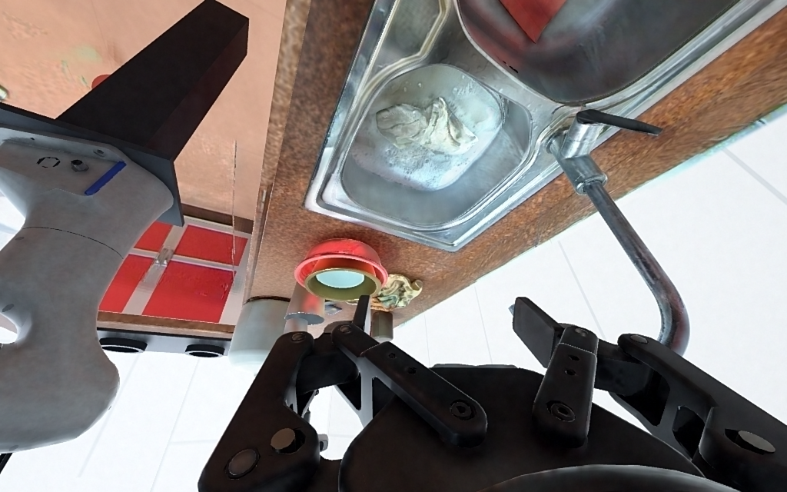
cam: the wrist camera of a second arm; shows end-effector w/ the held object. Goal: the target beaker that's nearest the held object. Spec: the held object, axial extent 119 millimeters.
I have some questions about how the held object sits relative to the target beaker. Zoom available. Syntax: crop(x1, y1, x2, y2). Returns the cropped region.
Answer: crop(240, 280, 350, 390)
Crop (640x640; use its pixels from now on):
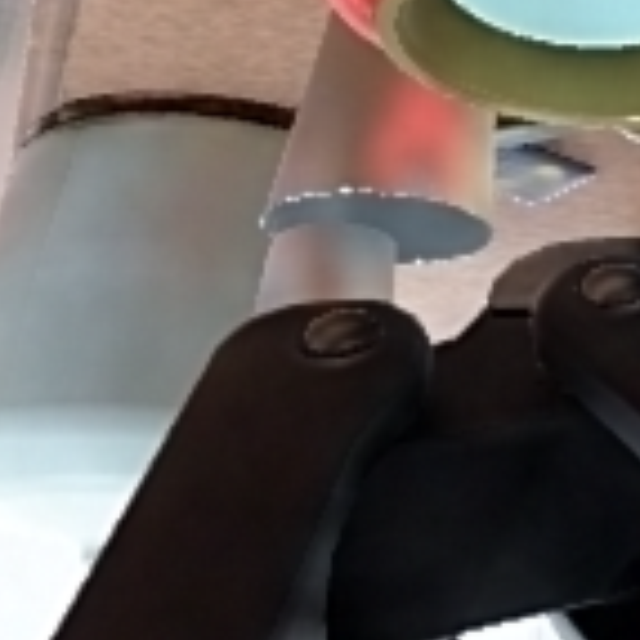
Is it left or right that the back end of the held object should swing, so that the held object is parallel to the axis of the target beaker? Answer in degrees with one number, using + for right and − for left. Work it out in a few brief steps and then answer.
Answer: Leading end at [335, 238]
20 mm back along its center line: [329, 279]
If it were straight, that would be at [327, 279]
The difference has a component of 1.8 px right
At about 2.16 px/mm, that's 1.8 / 2.16 = 0.8 mm
Its back end leans asin(0.8 / 20) = 2° that way, so its leading end points left
So: -2
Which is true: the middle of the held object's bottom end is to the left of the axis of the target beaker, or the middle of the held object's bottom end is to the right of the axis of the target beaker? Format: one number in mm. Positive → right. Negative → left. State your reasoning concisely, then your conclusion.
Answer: Leading end at [335, 238], target beaker at [379, 230]
Gap along the axis ≈ 5.6 mm
Pushed straight in, it lands at [337, 227]
Its miss has a component of 42.7 px left
Scale that way ≈ 2.1 px/mm
Offset = 42.7 / 2.1 = 20.3 mm
So: -20.3
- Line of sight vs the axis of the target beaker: 72°
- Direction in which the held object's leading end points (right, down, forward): [-0.07, -0.84, 0.54]
